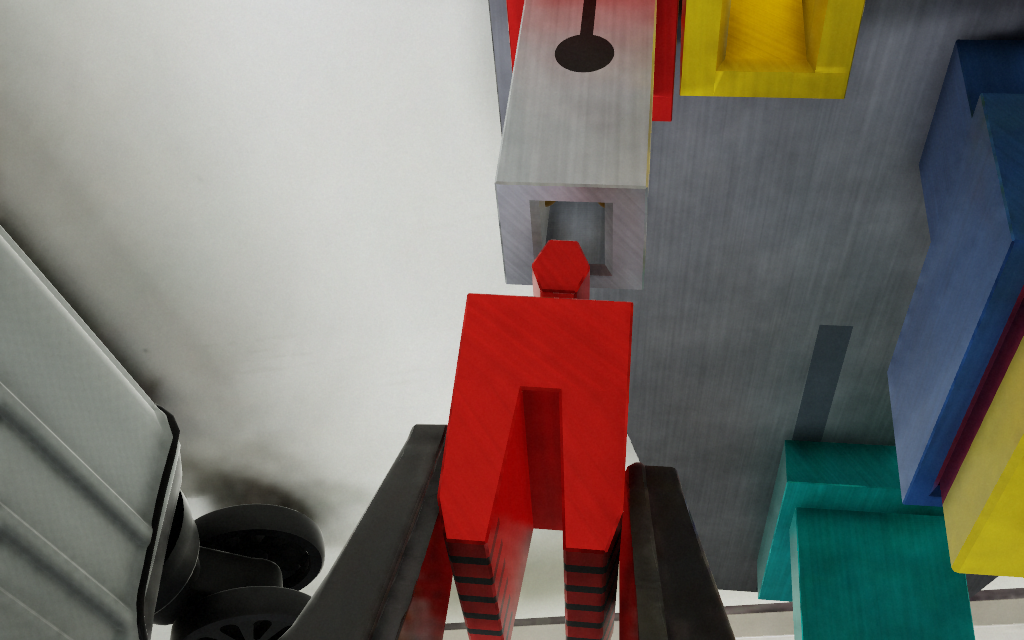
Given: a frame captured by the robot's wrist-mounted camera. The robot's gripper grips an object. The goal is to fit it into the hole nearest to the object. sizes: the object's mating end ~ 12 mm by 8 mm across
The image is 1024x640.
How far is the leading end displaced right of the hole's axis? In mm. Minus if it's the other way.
-0.8

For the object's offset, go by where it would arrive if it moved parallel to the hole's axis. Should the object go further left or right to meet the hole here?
right

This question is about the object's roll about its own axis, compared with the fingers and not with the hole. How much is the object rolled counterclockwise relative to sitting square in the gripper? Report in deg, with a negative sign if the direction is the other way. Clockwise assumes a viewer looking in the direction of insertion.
1.7

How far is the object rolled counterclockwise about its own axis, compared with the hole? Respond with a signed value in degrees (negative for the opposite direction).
-1.3

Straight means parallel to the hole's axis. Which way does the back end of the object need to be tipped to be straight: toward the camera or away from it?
The back end needs to be tipped toward the camera.

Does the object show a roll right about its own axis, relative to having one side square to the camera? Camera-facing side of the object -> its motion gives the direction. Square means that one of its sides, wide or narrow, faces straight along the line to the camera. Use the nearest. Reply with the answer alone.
No

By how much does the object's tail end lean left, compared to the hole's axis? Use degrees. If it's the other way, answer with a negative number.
-0.6

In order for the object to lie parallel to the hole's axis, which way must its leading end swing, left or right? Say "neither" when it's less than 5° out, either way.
neither

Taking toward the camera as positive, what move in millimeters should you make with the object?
2.4 mm

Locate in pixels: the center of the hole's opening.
(572, 239)

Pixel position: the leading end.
(563, 264)

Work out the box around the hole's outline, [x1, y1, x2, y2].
[533, 203, 608, 273]

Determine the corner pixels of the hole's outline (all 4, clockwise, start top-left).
(533, 203), (608, 205), (608, 273), (538, 270)

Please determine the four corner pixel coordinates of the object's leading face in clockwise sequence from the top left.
(544, 237), (582, 239), (582, 289), (546, 287)

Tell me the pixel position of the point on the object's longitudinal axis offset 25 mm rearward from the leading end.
(549, 416)

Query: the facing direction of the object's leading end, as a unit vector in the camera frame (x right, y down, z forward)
[0.10, -0.83, 0.55]

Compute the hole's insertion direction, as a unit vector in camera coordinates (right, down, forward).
[0.11, -0.79, 0.61]

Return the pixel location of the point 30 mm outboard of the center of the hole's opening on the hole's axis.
(554, 413)

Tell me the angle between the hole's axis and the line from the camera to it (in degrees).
48.1

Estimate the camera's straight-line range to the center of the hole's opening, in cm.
16.3 cm

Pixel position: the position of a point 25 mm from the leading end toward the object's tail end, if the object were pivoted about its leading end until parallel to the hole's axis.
(548, 409)

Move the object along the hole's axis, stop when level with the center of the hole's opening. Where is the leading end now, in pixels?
(565, 249)

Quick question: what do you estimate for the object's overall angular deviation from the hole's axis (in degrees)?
4.3
